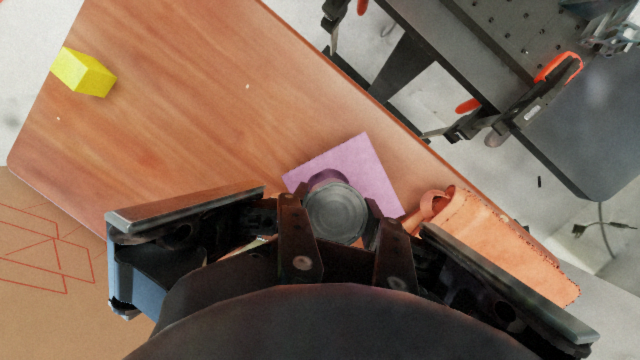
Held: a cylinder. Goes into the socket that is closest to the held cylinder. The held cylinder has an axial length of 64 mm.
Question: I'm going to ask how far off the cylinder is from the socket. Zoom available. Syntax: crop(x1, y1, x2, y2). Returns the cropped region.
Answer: crop(270, 160, 390, 280)
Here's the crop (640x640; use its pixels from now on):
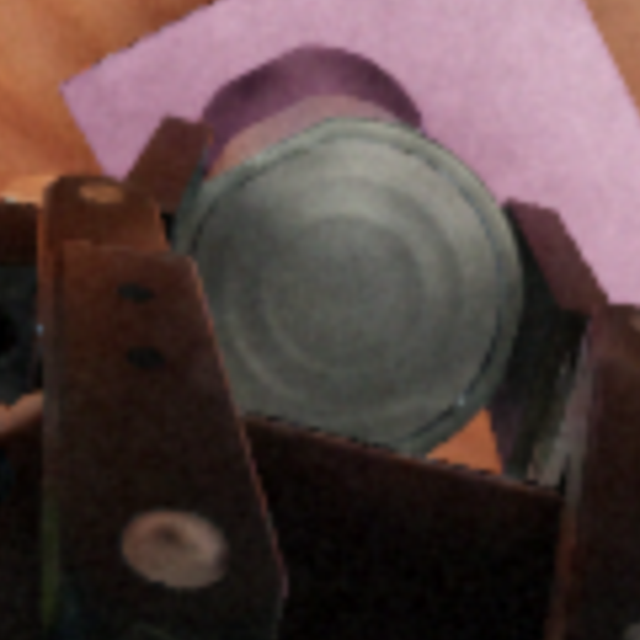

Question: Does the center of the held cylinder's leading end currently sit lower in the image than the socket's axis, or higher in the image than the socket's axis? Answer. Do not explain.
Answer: Lower

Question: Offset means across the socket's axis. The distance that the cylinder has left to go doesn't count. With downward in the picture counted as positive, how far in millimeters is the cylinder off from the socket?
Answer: +7.5 mm

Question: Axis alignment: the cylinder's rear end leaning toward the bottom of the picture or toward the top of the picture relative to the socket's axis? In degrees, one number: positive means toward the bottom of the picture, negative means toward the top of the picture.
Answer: -6

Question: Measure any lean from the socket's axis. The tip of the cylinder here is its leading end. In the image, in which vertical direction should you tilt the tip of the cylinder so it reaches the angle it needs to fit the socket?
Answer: Up

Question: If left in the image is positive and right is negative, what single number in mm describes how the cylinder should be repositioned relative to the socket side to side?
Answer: +2.8 mm

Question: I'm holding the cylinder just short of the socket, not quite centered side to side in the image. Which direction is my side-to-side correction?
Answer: Leftward.

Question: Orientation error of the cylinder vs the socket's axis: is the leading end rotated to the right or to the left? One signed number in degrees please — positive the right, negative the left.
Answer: -2

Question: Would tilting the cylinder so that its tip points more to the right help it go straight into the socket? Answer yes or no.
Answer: yes

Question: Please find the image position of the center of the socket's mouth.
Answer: (310, 164)

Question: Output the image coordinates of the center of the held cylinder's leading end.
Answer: (325, 214)

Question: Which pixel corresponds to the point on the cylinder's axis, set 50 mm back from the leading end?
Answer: (338, 273)

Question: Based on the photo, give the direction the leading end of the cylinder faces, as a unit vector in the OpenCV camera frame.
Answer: [0.02, -0.06, 1.00]

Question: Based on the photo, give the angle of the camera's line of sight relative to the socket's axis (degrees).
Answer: 13°

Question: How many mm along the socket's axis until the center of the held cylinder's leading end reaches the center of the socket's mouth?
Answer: Unclear when looking along the axis: probably 0 to 15 mm. A side view would settle it.

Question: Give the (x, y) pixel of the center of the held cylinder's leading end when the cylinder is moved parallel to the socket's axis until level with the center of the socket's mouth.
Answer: (325, 204)
